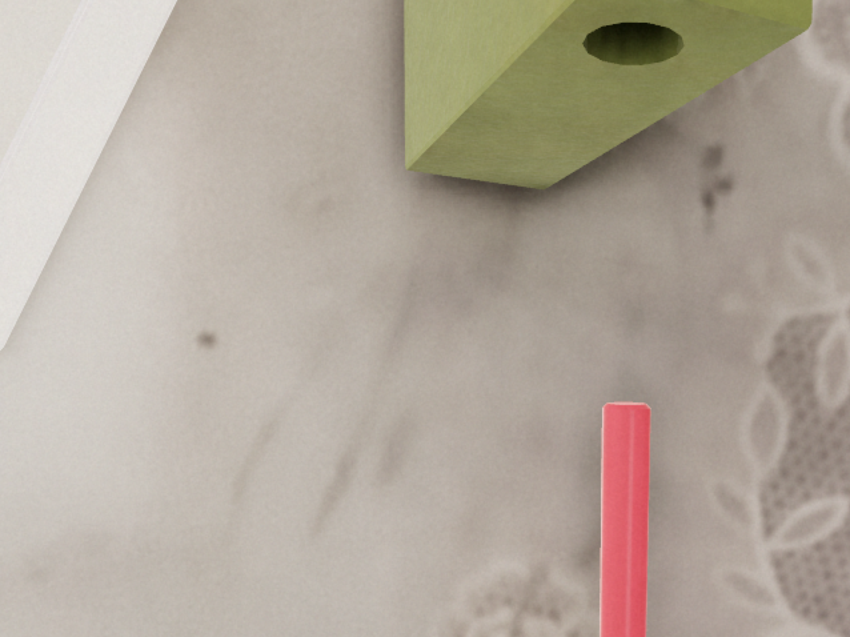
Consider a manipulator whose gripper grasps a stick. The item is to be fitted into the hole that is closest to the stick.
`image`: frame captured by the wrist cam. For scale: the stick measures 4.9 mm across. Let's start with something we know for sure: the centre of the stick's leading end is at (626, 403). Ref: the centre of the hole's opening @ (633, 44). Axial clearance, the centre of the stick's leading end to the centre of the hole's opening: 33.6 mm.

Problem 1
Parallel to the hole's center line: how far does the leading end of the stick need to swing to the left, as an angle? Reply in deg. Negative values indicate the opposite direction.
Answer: 0
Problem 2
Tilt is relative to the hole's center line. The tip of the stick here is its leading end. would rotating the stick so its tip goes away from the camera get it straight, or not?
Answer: yes
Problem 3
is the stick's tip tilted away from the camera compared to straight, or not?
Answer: no
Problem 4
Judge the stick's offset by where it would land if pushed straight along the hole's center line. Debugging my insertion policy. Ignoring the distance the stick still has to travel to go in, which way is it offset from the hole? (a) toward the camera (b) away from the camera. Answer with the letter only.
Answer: b
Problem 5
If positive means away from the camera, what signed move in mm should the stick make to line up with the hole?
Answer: -3 mm
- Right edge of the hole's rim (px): (684, 45)
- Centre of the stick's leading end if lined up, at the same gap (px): (629, 402)
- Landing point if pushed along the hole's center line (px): (630, 59)
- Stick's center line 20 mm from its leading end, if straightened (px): (624, 599)
